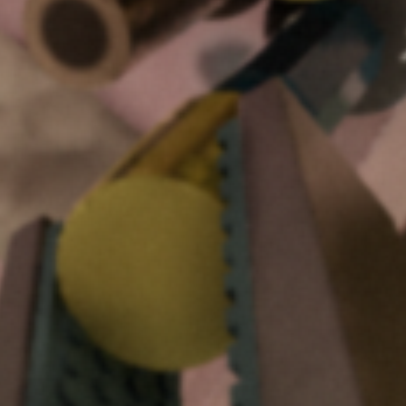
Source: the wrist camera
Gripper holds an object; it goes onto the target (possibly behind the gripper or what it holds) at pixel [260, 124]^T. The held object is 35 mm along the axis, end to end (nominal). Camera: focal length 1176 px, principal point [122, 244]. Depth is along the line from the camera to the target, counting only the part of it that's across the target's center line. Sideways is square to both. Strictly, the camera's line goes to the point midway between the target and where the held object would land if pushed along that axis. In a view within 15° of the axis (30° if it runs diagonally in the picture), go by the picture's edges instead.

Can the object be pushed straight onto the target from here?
Not yet. Tilt the object's rear end 2.4 degrees left and 14.5 degrees away from the camera, pivoting on its leading end. Shift the object 1.4 mm left and 2.1 mm away from the camera. Then push it straight on.
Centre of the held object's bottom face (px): [227, 174]
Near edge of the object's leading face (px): [284, 113]
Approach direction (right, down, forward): [0.45, -0.46, 0.76]
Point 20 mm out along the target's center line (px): [201, 186]
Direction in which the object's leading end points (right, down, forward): [0.28, -0.33, 0.90]
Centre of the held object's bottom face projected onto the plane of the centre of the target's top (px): [277, 121]
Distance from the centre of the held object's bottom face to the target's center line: 2.5 mm
